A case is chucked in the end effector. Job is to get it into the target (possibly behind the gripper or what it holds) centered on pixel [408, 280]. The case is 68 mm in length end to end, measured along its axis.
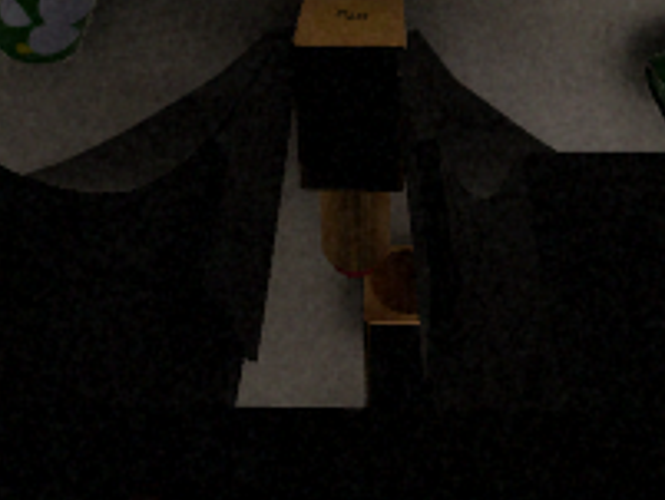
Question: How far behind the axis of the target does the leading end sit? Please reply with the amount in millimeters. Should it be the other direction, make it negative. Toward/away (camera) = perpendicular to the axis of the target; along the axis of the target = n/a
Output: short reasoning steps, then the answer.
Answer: Leading end at (355, 257), target at (408, 280)
Gap along the axis ≈ 9.8 mm
Pushed straight in, it lands at (356, 287)
Its miss has a component of 7.7 px toward the viewer
Scale that way ≈ 3.38 px/mm
Offset = 7.7 / 3.38 = 2.3 mm
So: -2.3
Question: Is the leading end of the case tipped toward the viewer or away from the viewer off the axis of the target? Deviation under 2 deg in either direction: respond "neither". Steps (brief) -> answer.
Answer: If it were straight, the case would be seen about 43° from end-on
It's seen about 42° from end-on
Its tail end leans 43 - 42 = 1° toward the viewer, so its leading end points away from the viewer
So: neither
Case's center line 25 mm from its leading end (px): (354, 178)
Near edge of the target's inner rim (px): (409, 314)
